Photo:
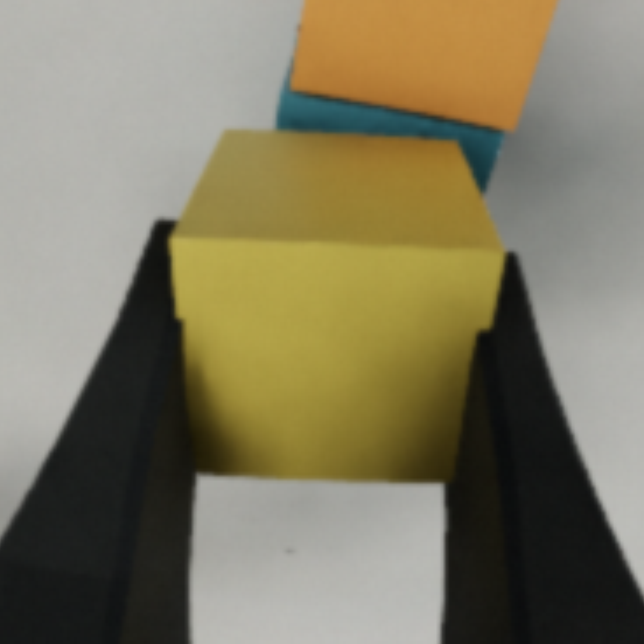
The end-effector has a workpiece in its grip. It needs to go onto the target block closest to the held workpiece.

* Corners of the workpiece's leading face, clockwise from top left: (223, 128), (457, 140), (431, 333), (230, 324)
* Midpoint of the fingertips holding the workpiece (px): (337, 255)
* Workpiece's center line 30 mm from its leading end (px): (332, 335)
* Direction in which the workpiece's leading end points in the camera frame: [-0.05, -0.52, 0.85]
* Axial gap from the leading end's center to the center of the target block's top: 7.5 mm
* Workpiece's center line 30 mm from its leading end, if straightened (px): (325, 358)
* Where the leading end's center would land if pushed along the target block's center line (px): (337, 215)

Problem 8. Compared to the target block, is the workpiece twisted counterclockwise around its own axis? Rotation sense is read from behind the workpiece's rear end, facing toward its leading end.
Yes

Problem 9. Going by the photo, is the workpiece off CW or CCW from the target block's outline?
It's off 7° CCW.

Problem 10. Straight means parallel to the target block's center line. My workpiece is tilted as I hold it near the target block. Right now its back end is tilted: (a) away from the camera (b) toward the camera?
b

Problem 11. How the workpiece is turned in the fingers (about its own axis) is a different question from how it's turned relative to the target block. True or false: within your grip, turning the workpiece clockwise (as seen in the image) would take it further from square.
False

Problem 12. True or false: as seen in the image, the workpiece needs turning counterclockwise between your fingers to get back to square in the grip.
False
